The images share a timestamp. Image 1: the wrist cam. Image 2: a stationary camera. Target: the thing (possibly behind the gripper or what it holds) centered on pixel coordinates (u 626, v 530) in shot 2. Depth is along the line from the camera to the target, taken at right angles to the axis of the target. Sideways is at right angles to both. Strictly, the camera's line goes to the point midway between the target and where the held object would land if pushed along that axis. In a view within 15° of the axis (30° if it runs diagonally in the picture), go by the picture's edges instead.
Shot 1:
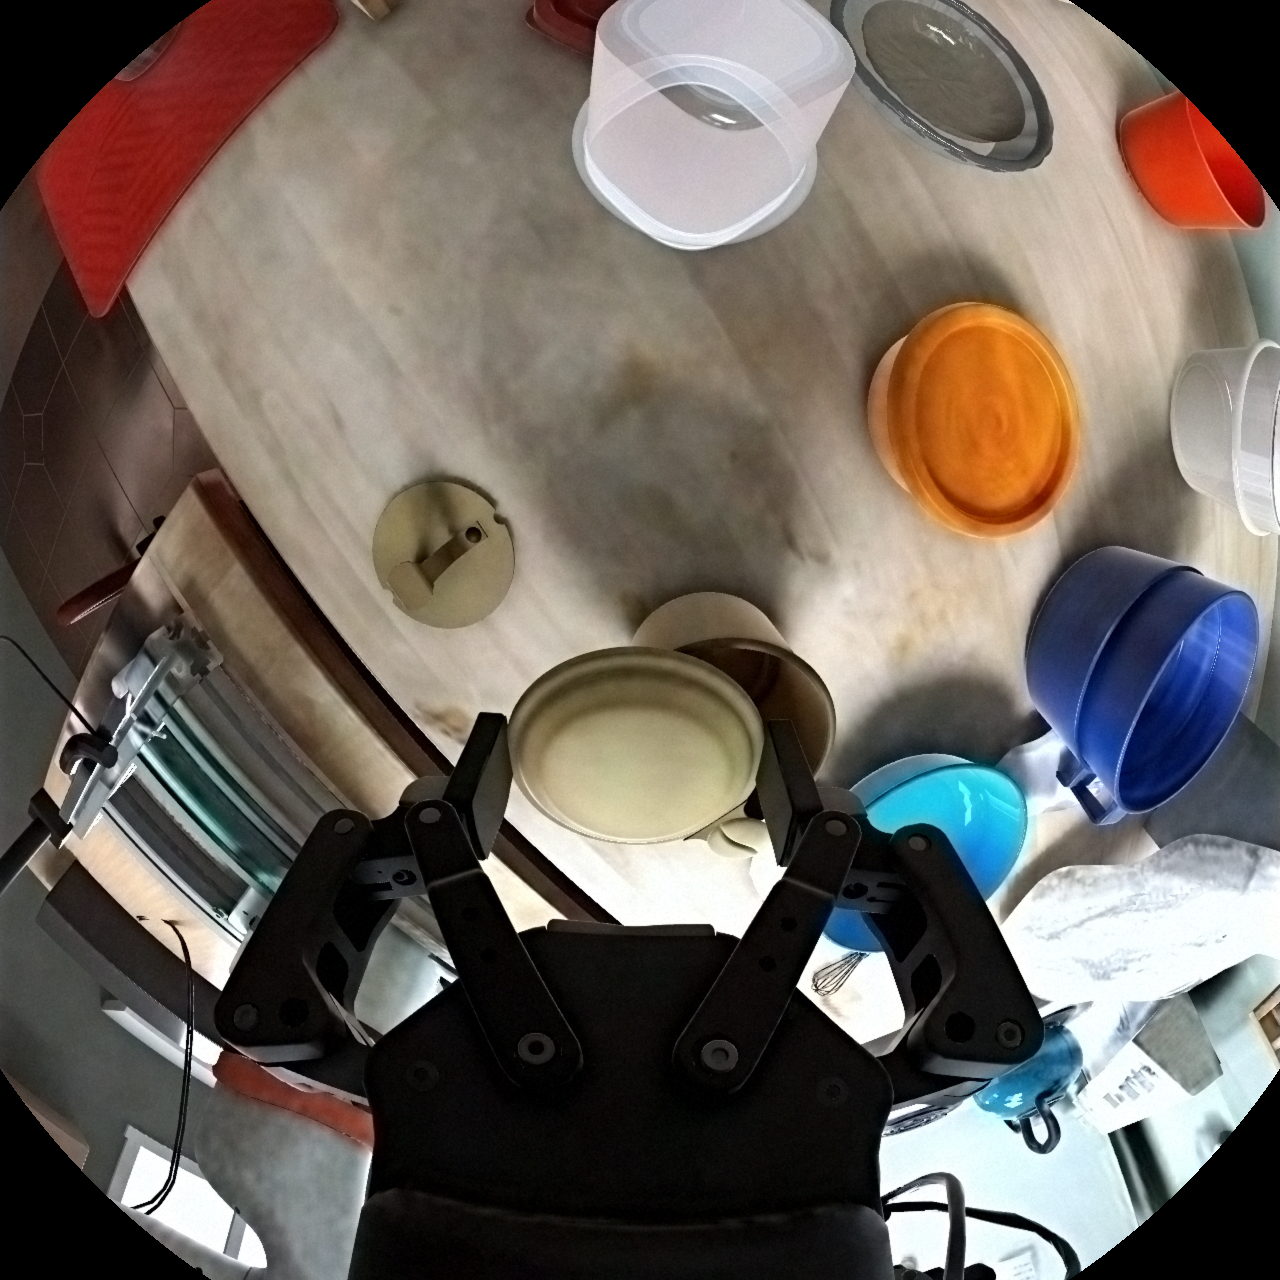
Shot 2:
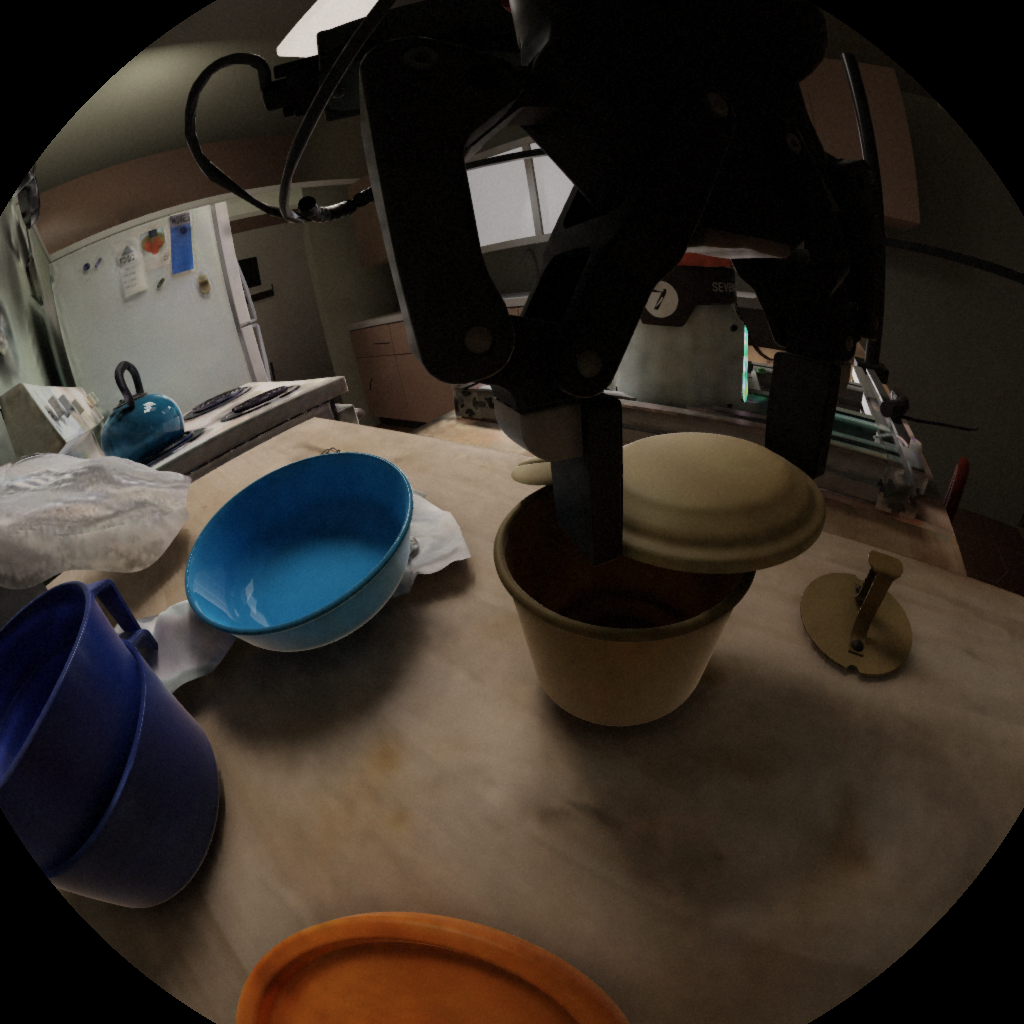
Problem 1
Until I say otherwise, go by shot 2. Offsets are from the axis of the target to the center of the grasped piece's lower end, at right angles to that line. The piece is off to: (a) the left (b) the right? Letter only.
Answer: b
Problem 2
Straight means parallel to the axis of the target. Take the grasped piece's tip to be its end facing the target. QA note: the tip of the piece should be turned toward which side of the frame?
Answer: Left
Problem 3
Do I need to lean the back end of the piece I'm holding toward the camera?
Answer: Yes.
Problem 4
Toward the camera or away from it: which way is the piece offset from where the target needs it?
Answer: Away
